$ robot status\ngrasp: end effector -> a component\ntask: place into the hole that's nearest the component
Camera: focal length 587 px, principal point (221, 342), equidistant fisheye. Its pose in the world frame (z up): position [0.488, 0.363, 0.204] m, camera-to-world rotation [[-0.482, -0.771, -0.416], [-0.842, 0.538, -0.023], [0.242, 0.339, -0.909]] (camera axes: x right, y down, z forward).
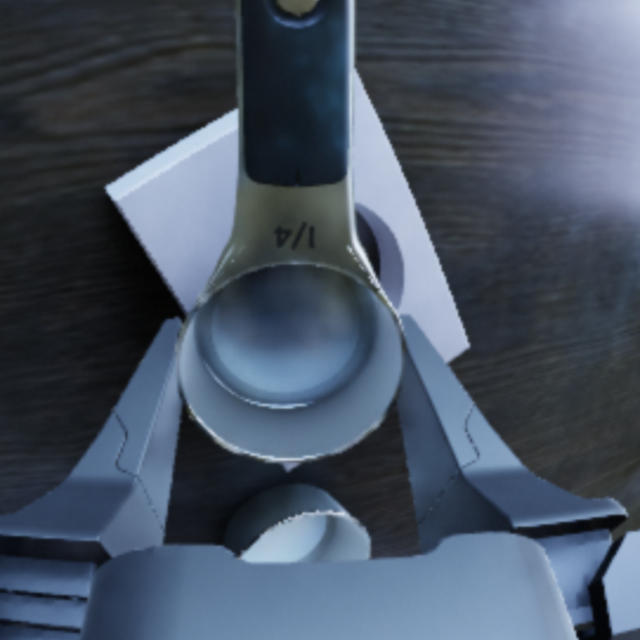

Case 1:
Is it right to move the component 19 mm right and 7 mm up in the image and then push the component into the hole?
Not yet. Tilt the component's tail end 16.0° right and 6.4° up in the image, pivoting on its leading end. Then make that move, and push it straight in.
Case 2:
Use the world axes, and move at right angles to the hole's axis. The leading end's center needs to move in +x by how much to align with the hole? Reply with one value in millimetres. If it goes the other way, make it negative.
-3
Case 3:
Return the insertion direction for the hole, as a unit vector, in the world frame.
[0.00, 0.00, -1.00]
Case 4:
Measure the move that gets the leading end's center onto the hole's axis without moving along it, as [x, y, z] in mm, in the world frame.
[-3.1, -19.6, 0.0]
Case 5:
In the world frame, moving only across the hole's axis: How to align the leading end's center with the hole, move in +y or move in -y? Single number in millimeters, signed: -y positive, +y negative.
20
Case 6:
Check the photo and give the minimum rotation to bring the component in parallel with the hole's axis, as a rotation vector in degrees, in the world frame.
[17, -2, 0]
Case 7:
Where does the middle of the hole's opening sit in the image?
(326, 288)
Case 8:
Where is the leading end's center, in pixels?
(286, 327)
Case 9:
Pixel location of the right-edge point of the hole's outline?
(404, 284)
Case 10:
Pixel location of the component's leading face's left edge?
(193, 323)
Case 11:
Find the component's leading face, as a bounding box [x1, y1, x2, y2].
[193, 238, 377, 405]
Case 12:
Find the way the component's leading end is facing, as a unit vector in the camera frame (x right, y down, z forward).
[0.04, -0.45, 0.89]
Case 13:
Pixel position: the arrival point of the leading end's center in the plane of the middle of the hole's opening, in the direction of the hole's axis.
(271, 313)
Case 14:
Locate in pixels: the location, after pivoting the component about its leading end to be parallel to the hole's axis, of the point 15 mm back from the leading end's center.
(305, 345)
